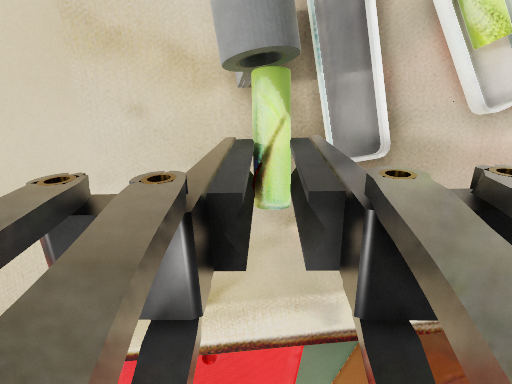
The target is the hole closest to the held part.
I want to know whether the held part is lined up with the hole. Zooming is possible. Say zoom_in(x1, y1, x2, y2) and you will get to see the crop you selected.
zoom_in(170, 20, 350, 200)
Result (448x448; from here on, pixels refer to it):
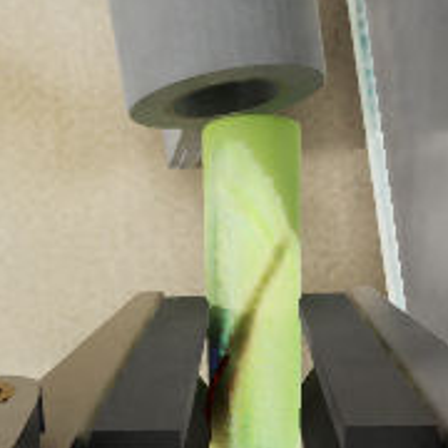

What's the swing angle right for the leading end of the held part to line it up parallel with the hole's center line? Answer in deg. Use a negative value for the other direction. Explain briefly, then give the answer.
Leading end at x=251, y=125
30 mm back along its center line: x=253, y=326
If it were straight, that would be at x=281, y=324
The difference has a component of 27.2 px left
At about 6.4 px/mm, that's 27.2 / 6.4 = 4.2 mm
Its back end leans asin(4.2 / 30) = 8° that way, so its leading end points right
Answer: -8

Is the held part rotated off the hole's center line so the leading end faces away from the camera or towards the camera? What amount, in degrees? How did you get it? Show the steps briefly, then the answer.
If it were straight, the held part would be seen about 78° from end-on
It's seen about 77° from end-on
Its back end leans 78 - 77 = 1° towards the camera, so its leading end points away from the camera
Answer: 1° away

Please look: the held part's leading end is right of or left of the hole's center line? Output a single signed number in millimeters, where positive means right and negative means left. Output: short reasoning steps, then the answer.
Leading end at x=251, y=125, hole at x=226, y=100
Gap along the axis ≈ 3.0 mm
Pushed straight in, it lands at x=248, y=104
Its miss has a component of 20.8 px right
Scale that way ≈ 6.83 px/mm
Offset = 20.8 / 6.83 = 3.0 mm
Answer: 3.0

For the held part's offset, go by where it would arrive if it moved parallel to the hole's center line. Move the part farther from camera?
No

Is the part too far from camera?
Yes

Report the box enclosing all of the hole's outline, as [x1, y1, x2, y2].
[171, 80, 281, 117]

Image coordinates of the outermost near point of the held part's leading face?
x=250, y=112

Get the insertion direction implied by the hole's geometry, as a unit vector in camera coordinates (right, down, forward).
[-0.16, -0.97, -0.15]

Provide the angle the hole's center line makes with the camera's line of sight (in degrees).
76

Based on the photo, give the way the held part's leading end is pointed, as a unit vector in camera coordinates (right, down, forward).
[-0.02, -0.99, -0.15]

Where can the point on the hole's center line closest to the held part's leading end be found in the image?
x=229, y=121
